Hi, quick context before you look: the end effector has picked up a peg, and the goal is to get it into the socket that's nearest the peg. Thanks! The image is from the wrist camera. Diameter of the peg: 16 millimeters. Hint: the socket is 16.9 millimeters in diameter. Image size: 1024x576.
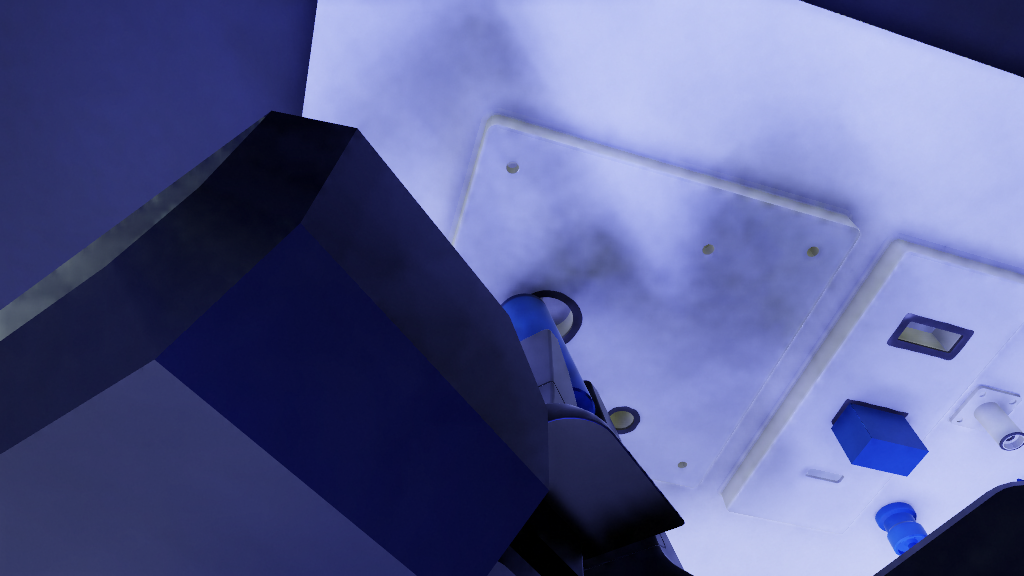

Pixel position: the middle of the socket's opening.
(545, 320)
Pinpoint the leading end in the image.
(521, 316)
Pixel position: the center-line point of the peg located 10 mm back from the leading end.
(528, 333)
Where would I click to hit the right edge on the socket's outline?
(573, 319)
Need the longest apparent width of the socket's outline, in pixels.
56
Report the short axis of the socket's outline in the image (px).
46
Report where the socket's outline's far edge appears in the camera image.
(546, 343)
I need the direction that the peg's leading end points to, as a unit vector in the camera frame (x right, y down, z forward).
[-0.18, -0.43, 0.88]
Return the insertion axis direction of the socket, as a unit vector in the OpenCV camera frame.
[-0.01, -0.53, 0.85]
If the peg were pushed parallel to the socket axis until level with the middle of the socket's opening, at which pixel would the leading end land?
(521, 311)
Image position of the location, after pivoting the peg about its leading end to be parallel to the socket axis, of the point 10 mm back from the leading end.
(522, 336)
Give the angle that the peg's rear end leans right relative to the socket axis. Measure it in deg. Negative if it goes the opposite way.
10
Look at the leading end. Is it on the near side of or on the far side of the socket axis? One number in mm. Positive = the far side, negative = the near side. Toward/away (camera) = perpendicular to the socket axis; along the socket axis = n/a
-4.0
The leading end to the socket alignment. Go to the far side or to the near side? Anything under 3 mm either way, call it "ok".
far side
